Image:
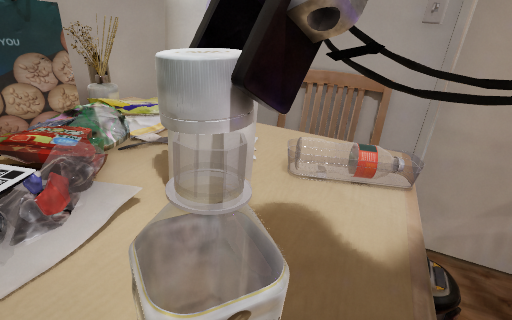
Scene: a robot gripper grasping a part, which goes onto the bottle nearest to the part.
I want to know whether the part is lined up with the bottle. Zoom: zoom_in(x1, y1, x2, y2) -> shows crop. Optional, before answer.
zoom_in(130, 30, 280, 180)
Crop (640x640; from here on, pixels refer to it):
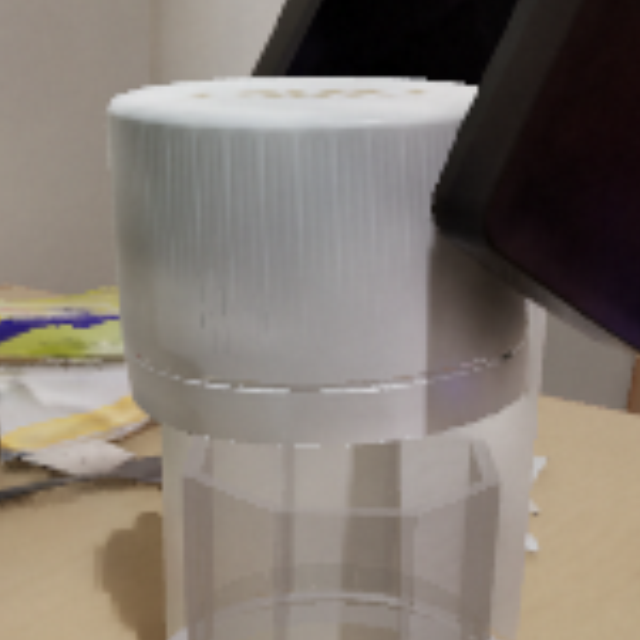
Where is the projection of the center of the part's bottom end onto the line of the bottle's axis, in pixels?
(346, 381)
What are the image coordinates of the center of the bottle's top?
(344, 457)
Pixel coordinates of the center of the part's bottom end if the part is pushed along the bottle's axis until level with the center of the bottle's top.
(332, 451)
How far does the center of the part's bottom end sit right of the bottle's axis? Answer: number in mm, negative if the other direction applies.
-1.0
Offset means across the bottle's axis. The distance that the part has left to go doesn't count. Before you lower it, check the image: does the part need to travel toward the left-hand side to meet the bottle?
No
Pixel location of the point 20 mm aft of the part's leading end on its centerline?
(316, 117)
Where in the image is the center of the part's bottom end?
(333, 376)
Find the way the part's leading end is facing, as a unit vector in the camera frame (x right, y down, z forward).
[-0.01, 0.90, 0.43]
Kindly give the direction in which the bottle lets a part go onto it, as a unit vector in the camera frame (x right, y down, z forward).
[-0.09, 0.91, 0.40]
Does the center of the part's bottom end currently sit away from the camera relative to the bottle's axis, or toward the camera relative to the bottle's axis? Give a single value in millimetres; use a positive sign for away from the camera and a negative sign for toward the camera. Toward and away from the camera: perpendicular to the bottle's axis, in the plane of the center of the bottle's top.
+1.4
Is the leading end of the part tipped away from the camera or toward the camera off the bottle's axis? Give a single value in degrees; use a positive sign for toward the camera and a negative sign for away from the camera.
-1
